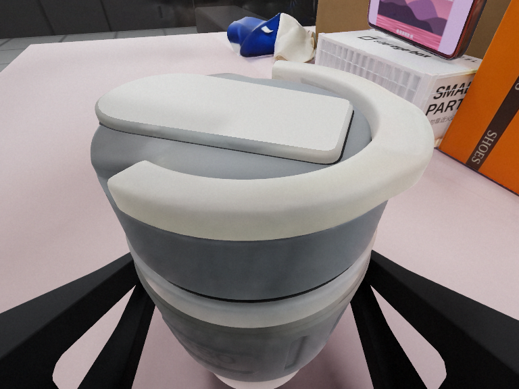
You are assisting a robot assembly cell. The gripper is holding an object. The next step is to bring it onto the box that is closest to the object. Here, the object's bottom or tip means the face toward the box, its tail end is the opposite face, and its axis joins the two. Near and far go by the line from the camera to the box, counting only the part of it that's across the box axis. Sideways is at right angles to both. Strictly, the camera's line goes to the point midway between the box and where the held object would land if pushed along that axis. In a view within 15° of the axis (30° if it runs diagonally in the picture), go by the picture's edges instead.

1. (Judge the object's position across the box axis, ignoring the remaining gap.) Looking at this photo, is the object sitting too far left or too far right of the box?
It's sitting too far right.
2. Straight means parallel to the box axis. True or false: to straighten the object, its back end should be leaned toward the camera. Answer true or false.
false
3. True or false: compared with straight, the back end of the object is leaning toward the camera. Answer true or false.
true
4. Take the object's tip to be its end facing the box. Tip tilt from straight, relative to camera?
9° away from the camera.
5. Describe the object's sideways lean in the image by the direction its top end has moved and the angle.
Left, 5°
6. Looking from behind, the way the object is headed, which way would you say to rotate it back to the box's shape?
Counterclockwise.
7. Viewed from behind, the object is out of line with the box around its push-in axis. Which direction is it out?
Clockwise
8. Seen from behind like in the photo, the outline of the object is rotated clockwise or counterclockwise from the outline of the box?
clockwise
